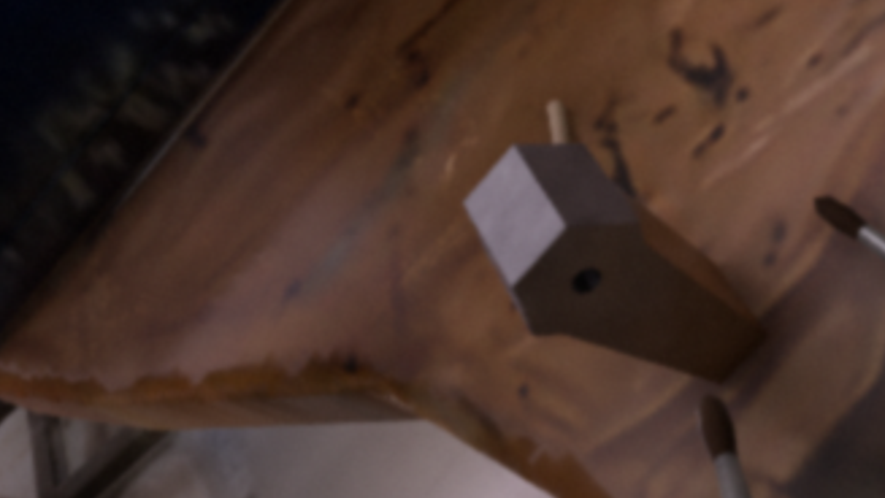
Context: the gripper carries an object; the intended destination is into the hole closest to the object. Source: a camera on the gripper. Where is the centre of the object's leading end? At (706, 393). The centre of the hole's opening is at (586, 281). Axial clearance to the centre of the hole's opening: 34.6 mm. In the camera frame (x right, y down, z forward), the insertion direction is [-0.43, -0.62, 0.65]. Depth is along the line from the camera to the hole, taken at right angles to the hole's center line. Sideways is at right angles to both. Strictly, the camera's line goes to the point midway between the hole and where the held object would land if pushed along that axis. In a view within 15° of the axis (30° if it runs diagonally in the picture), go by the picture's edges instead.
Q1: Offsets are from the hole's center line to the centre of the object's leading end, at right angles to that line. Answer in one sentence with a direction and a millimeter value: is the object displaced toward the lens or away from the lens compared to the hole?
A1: It is displaced 7.2 mm away from the lens.

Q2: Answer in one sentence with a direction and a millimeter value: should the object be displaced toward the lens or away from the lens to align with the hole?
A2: It should be displaced 7.2 mm toward the lens.

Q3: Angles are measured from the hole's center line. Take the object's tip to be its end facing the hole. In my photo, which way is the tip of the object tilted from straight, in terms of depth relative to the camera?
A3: Away from the camera

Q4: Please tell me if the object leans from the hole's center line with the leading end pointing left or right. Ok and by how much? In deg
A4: 12.7° right

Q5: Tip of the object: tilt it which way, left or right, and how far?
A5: 12.7° to the left
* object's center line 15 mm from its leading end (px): (722, 449)
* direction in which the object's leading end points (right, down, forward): [-0.16, -0.60, 0.78]
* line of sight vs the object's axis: 44.2°
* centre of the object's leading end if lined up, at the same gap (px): (660, 397)
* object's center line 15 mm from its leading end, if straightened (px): (744, 449)
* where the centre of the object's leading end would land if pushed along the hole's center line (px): (630, 280)
